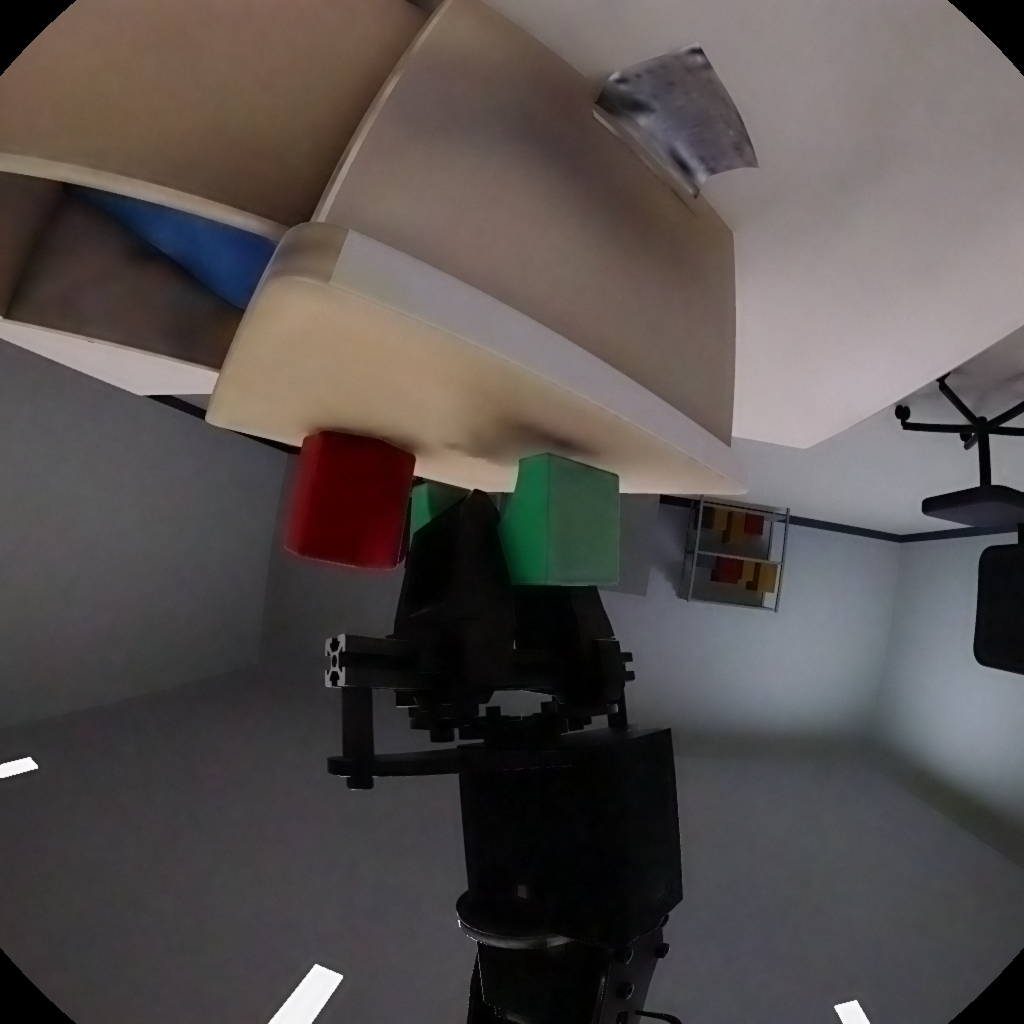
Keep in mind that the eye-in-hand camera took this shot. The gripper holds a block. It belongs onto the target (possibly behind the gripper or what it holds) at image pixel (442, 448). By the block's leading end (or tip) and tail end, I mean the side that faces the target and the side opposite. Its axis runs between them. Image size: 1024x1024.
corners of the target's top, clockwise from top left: [272, 255], [756, 497], [480, 492], [203, 423]
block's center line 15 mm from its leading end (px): [506, 530]
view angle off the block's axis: 77°
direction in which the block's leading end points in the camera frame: [0.02, -0.99, 0.15]
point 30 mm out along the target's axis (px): [426, 538]
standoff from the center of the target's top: 9 mm
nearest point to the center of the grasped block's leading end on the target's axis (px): [437, 475]
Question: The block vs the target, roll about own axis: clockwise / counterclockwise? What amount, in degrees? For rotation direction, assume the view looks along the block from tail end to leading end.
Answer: 2° clockwise
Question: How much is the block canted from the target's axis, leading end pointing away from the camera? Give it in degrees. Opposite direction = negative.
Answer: 5
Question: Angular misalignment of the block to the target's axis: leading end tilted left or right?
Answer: left
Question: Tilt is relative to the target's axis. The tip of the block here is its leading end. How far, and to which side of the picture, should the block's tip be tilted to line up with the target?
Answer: 7° to the right
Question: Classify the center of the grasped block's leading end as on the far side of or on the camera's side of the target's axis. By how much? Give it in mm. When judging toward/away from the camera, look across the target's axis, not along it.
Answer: 18 mm to the camera's side
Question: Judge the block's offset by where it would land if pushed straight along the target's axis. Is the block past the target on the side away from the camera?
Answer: No
